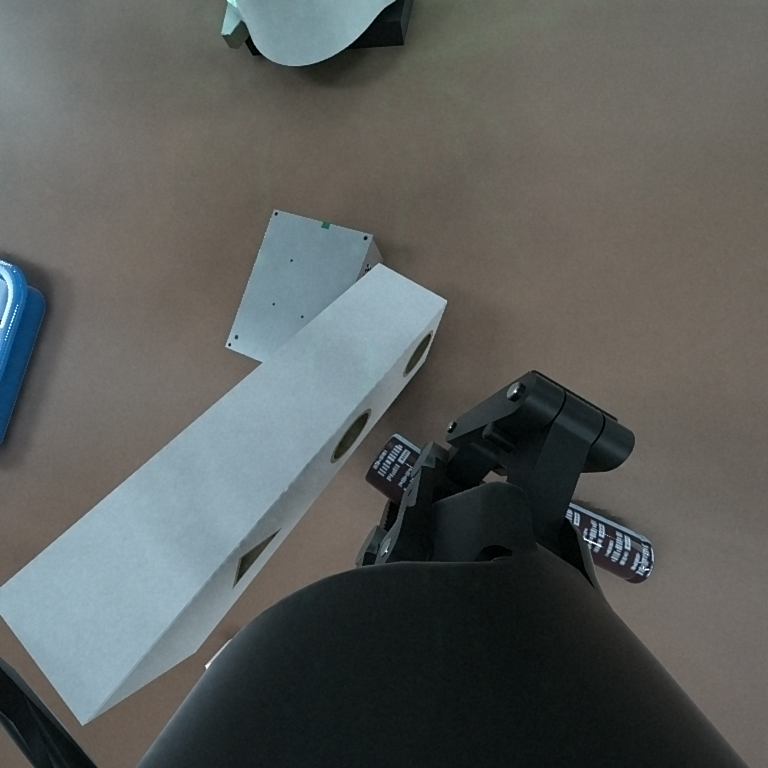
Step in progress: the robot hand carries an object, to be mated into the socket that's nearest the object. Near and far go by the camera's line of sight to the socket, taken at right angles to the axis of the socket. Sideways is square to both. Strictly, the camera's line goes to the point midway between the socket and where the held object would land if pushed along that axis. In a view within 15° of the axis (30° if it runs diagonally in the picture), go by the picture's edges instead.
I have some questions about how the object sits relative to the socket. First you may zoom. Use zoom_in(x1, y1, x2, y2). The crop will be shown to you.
zoom_in(310, 390, 450, 530)
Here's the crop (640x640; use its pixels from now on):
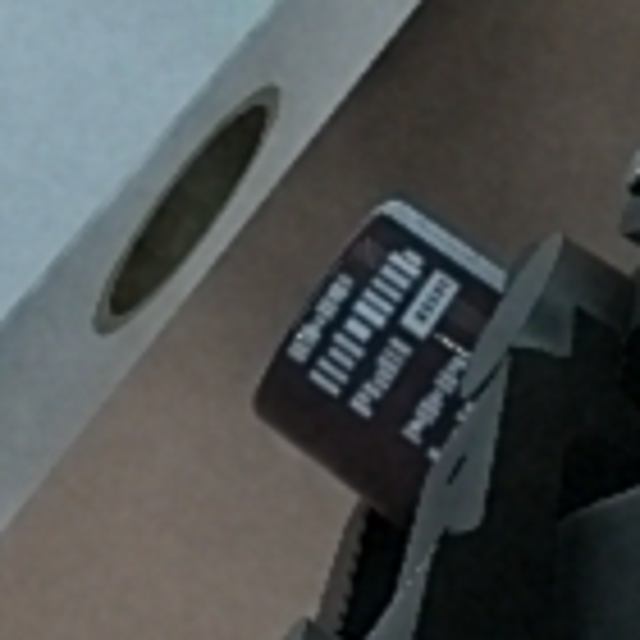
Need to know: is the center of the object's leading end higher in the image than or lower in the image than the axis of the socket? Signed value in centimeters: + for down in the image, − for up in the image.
-0.02
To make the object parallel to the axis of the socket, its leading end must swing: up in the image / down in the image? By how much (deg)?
0 deg
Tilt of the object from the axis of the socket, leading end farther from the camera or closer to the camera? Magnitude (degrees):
Farther, 1 deg
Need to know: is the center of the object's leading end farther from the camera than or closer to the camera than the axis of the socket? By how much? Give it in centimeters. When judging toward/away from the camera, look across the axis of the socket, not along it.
Unclear from this view: probably between 1.00 cm closer and 0.20 cm farther. A closer look or another angle would help.
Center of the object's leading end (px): (321, 302)
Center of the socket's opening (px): (191, 209)
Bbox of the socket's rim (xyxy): [109, 103, 267, 315]
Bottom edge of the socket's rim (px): (114, 316)
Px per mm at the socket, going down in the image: 7.6
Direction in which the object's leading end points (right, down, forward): [-0.82, -0.53, 0.23]
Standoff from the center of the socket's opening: 2.16 cm
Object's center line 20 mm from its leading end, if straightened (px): (450, 396)
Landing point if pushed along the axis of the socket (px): (188, 205)
